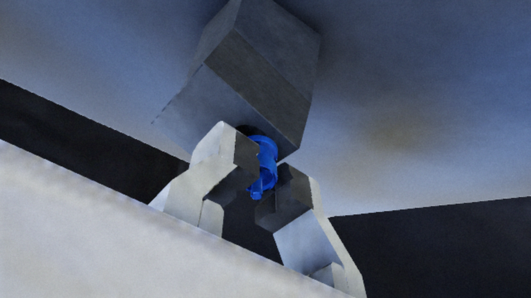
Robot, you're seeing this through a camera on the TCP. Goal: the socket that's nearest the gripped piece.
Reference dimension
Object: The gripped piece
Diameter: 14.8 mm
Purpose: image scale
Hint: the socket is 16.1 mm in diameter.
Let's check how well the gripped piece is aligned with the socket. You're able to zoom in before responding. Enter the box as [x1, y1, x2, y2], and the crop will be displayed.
[210, 120, 330, 240]
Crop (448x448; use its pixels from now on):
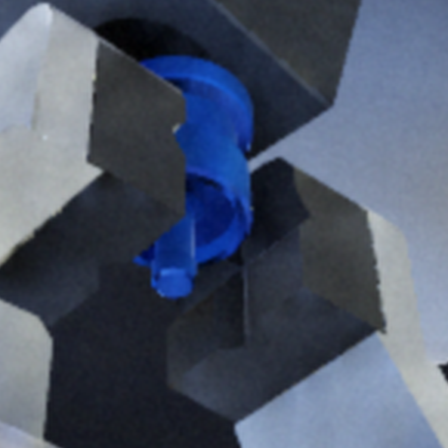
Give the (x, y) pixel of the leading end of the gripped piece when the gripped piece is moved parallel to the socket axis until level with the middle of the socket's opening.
(186, 89)
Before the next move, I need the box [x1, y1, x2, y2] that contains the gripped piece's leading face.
[102, 52, 252, 164]
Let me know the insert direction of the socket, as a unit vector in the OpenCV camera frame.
[0.24, -0.63, 0.74]
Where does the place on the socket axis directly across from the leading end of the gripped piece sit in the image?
(138, 104)
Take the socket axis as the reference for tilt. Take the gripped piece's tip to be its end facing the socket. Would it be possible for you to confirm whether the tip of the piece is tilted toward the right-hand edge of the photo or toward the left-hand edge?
It is tilted toward the left-hand edge.
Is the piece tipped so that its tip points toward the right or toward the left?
Its tip points toward the left.
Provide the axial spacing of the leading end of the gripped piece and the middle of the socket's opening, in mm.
3.3
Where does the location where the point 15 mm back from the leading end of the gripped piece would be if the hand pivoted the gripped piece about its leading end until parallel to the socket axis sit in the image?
(133, 217)
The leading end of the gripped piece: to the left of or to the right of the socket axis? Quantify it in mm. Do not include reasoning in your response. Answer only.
3.7 mm right
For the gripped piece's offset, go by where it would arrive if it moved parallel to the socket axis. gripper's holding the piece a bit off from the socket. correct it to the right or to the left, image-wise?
to the left
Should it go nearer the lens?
No
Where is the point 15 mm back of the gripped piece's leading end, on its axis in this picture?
(174, 223)
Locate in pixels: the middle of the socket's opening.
(148, 83)
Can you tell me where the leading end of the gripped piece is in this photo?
(177, 110)
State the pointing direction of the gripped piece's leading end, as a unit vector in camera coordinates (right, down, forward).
[0.00, -0.66, 0.75]
